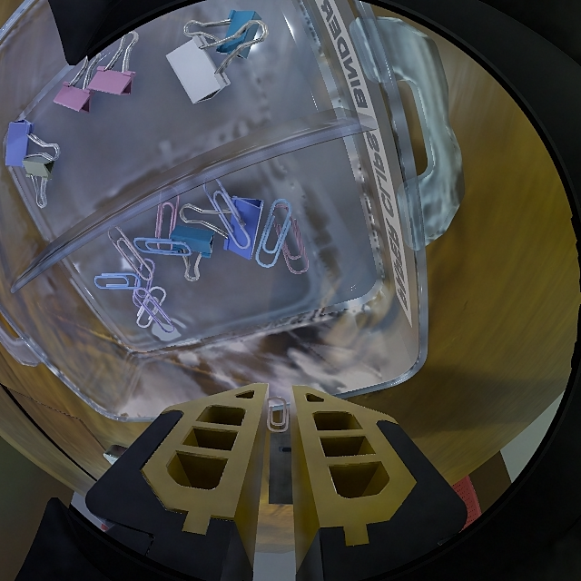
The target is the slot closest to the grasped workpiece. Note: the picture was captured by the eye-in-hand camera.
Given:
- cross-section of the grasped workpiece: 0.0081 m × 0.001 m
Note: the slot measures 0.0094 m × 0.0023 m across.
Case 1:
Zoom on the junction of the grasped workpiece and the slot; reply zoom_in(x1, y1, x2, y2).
zoom_in(230, 370, 330, 470)
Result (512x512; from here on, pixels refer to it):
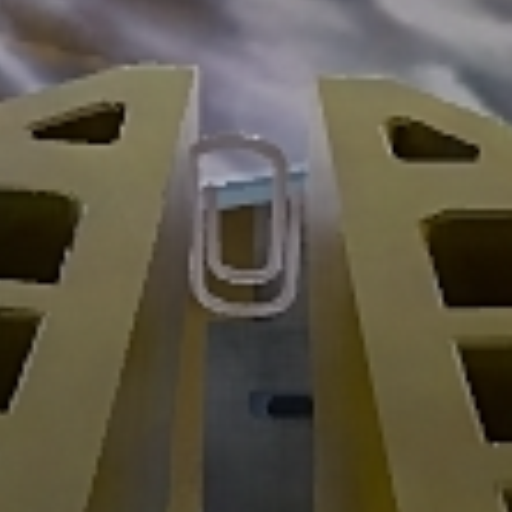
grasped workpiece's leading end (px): (243, 313)
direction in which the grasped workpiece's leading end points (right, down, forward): [-0.04, 0.78, 0.62]

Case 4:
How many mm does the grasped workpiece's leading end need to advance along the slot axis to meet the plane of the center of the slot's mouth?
Can't tell exactly from nearly end-on: probably 0 to 6 mm. A side view would settle it.
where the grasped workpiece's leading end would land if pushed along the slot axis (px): (246, 315)
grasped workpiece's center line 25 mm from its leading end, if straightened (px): (201, 279)

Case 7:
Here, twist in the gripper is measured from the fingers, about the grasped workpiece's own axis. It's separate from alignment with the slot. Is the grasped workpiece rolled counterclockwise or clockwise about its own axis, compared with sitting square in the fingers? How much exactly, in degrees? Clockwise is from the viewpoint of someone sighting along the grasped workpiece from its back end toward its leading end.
clockwise, 2.0 degrees

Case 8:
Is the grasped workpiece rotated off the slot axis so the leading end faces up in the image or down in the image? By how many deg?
down, 18.2 degrees

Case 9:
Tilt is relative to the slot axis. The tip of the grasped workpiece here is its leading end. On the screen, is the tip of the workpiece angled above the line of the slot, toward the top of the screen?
No

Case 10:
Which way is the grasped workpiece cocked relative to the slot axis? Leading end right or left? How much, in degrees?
left, 5.9 degrees

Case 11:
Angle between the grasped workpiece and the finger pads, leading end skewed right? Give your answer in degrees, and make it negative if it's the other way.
0.4

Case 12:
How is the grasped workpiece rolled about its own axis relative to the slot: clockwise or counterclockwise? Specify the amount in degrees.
clockwise, 1.4 degrees

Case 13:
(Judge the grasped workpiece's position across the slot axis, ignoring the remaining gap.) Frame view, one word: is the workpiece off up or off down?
up

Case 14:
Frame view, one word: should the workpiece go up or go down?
down
